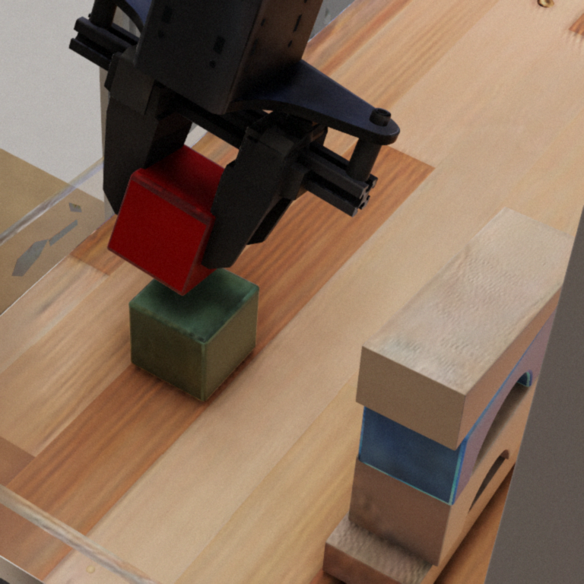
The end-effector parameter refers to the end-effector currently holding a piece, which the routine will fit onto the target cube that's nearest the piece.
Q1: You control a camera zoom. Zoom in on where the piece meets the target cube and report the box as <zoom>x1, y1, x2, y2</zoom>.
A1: <zoom>0, 90, 360, 450</zoom>
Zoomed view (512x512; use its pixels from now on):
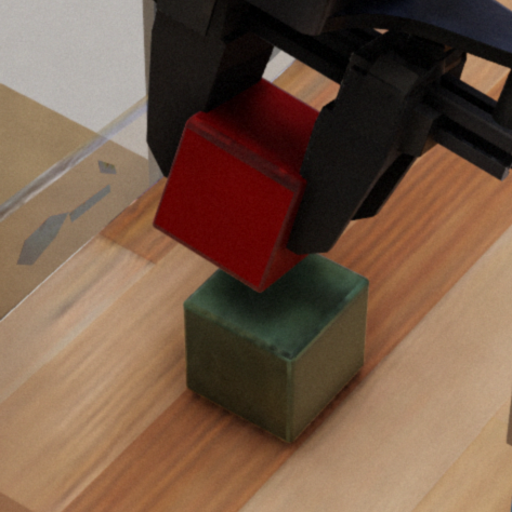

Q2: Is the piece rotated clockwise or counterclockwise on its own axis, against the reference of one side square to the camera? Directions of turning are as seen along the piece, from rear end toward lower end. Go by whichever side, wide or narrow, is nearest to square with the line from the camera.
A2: clockwise

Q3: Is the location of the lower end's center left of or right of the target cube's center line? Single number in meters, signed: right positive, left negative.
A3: -0.0082

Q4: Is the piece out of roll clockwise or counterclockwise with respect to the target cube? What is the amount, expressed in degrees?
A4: 2.8° counterclockwise

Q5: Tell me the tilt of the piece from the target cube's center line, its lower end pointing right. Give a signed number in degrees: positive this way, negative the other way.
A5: -16.0

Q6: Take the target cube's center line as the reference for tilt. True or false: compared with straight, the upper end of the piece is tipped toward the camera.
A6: False

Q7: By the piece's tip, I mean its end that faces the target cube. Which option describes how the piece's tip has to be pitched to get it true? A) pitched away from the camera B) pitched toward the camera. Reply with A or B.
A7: A

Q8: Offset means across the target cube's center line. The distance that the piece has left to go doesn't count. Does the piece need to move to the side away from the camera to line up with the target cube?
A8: No
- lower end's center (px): (239,235)
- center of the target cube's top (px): (277,289)
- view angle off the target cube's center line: 44.1°
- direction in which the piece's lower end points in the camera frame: [-0.33, 0.76, 0.56]

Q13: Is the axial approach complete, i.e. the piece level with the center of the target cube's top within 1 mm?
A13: no
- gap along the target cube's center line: 0.0103 m
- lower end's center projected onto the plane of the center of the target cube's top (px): (239,268)
